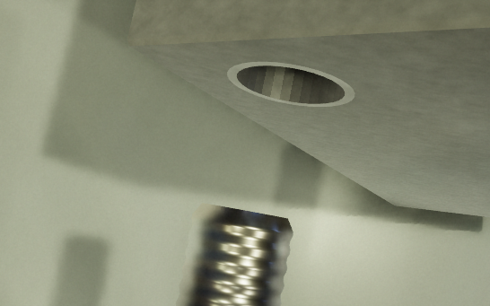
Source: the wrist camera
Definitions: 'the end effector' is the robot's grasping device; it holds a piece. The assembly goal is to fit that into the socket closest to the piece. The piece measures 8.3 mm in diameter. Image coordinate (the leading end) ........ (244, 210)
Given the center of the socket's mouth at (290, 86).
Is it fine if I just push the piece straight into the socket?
No. Tilt the piece's back end 4 deg toward the camera, pivoting on its leading end. Move the piece 1.7 mm right and 4.0 mm away from the camera. Then slide it straight in.
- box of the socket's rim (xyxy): [236, 65, 344, 103]
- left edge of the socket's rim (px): (236, 76)
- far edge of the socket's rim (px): (286, 101)
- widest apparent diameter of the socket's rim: 109 px
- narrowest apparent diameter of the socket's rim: 33 px
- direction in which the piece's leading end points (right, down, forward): [0.18, -0.98, 0.06]
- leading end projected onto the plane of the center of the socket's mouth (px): (273, 68)
